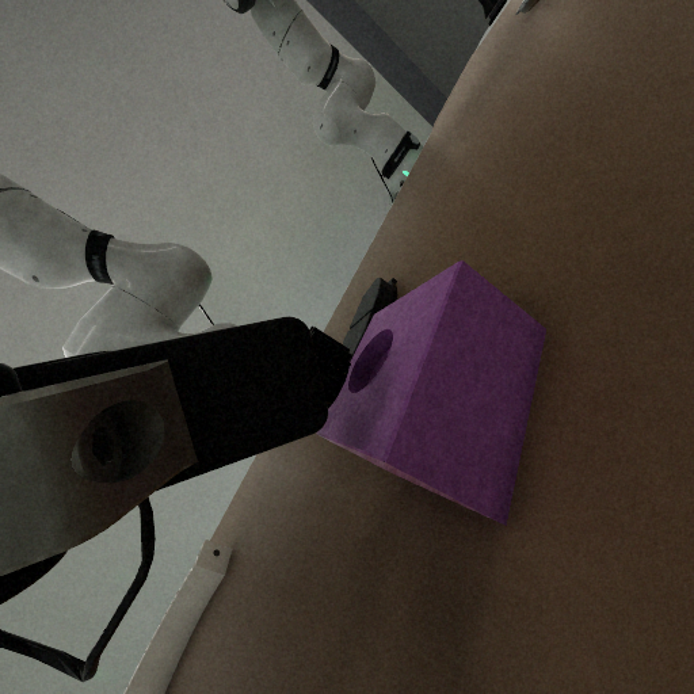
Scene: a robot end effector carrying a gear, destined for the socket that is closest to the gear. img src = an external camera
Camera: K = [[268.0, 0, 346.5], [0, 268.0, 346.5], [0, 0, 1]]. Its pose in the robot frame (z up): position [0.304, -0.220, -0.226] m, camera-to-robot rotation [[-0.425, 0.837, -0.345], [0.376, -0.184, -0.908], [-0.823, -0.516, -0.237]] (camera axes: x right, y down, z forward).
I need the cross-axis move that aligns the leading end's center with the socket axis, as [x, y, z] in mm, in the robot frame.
[-14.6, -9.7, 0.0]
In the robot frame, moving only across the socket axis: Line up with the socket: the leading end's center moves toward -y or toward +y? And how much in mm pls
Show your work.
Move toward the bottom of the picture ≈ -11.2 mm, along [0.96, -0.29, 0.00]
Move away from the viewer ≈ 13.5 mm, along [-0.29, -0.96, 0.00]
y: -11.2 × -0.29 + 13.5 × -0.96 = -9.7 mm
So: -y, 9.7 mm
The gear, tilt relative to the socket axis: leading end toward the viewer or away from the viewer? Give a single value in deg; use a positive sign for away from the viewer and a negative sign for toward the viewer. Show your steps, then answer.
If it were straight, the gear would be seen about 75° from end-on
It's seen about 71° from end-on
Its tail end leans 75 - 71 = 4° toward the viewer, so its leading end points away from the viewer
So: 4
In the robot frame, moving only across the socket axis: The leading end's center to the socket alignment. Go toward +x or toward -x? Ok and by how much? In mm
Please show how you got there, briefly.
Move toward the bottom of the picture ≈ -11.2 mm, along [0.96, -0.29, 0.00]
Move away from the viewer ≈ 13.5 mm, along [-0.29, -0.96, 0.00]
x: -11.2 × 0.96 + 13.5 × -0.29 = -14.7 mm
So: -x, 14.7 mm
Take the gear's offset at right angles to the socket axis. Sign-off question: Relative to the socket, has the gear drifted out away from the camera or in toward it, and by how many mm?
In toward the camera, 13.5 mm
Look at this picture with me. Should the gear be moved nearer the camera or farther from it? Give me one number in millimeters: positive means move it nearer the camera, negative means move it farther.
-13.5 mm
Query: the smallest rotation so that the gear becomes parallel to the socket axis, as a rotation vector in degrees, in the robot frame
[5, -1, 0]
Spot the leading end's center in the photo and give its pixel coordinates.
[329, 385]
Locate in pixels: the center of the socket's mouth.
[369, 360]
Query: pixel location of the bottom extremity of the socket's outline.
[350, 392]
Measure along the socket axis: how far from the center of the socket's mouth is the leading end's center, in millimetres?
10.2 mm
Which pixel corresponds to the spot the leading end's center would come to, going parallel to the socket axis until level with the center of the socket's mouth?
[363, 405]
